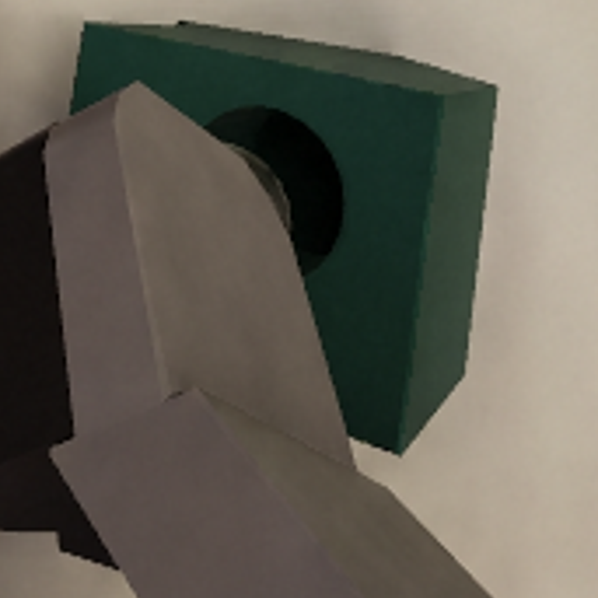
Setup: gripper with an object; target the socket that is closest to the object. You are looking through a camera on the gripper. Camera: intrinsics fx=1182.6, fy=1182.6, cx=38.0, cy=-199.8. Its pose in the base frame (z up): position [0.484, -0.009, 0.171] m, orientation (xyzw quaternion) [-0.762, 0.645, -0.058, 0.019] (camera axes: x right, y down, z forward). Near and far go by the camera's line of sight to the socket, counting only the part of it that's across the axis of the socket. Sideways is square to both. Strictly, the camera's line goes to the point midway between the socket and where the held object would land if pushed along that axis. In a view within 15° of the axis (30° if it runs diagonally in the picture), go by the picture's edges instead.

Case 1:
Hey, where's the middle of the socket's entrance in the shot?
(259, 194)
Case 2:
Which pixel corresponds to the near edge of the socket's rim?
(339, 168)
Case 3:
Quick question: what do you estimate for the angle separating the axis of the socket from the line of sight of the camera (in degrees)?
20°
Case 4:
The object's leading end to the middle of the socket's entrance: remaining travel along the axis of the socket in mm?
1.0 mm
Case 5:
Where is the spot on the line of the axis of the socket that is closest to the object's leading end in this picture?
(255, 195)
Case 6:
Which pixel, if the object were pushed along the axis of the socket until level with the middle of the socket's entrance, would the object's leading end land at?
(226, 213)
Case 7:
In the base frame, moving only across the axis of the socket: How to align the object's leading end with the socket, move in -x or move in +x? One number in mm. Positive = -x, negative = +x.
-2.7
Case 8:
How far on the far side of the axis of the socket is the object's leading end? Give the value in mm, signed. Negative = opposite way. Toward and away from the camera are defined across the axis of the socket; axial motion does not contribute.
4.0
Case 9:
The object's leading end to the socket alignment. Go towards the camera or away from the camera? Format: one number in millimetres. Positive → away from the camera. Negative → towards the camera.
-4.0
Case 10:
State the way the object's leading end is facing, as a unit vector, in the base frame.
[0.07, -0.49, -0.87]
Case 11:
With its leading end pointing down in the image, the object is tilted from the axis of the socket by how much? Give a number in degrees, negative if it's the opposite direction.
-5
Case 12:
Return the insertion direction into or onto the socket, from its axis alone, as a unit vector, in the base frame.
[0.00, -0.55, -0.83]
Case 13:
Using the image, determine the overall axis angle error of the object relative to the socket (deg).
5°
